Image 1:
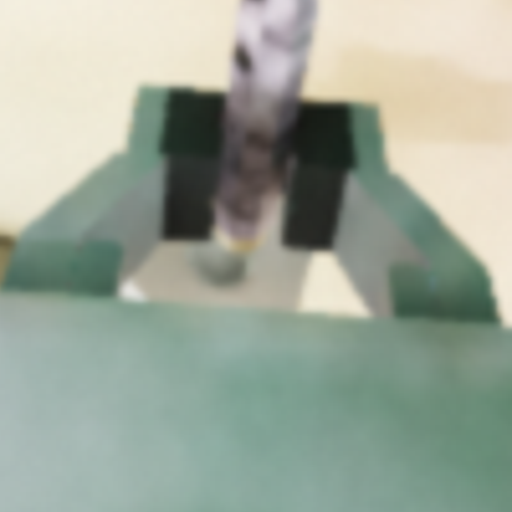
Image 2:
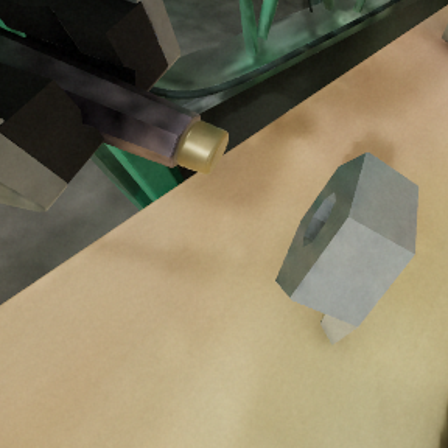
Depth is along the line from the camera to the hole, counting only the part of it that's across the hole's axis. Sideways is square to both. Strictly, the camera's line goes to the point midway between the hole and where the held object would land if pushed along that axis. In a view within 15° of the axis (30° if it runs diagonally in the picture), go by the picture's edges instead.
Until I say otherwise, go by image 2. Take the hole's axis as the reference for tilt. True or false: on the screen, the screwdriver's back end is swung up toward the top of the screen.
False

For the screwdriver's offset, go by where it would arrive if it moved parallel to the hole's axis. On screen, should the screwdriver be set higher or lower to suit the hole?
lower

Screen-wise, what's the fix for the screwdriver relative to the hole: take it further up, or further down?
Take it further down on the screen.

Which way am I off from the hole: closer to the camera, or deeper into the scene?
Closer to the camera.

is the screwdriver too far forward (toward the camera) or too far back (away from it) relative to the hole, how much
too far forward, 6 mm

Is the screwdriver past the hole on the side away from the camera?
No
